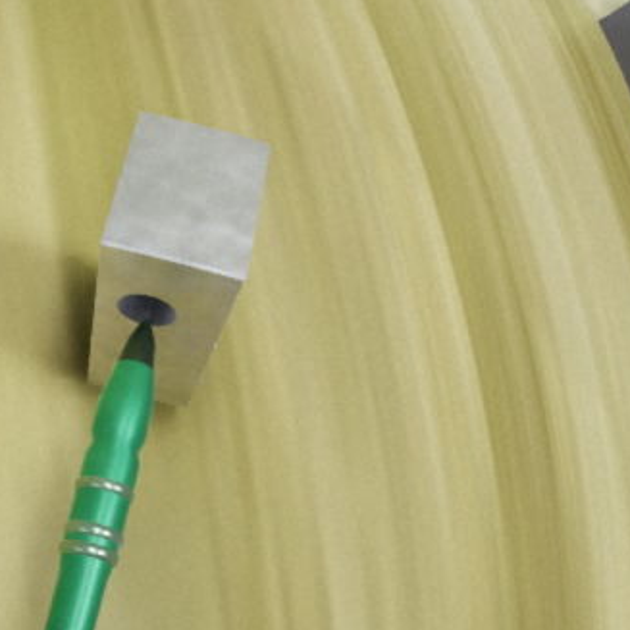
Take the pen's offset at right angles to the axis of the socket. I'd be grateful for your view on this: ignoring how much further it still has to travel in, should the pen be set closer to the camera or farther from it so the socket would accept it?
farther

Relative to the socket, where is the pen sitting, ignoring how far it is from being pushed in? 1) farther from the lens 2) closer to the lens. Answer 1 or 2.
2

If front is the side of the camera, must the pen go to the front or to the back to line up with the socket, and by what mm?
To the back, 3.8 mm.
